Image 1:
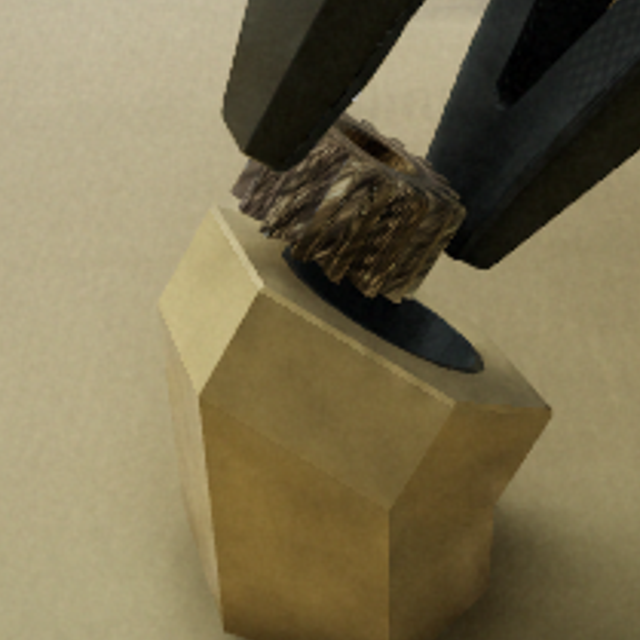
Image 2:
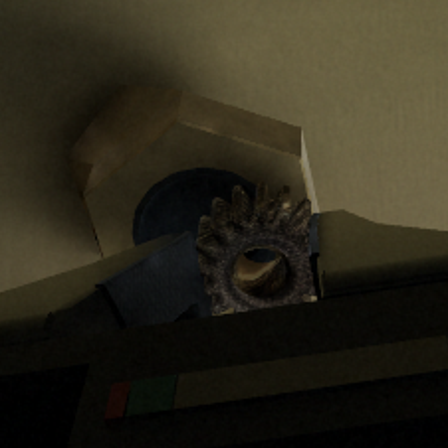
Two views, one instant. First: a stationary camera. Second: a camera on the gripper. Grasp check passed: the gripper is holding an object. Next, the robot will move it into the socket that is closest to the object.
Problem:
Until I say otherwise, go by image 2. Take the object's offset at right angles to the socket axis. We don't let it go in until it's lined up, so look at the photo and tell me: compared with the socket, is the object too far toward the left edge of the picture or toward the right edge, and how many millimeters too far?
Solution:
Toward the right edge, 9 mm
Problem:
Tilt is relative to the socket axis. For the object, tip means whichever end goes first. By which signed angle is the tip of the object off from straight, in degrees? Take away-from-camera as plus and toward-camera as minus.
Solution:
+4.0°
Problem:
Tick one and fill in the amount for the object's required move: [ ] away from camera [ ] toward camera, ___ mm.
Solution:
Away from camera, 1 mm
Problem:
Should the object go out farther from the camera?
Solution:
Yes
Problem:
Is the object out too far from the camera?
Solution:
No
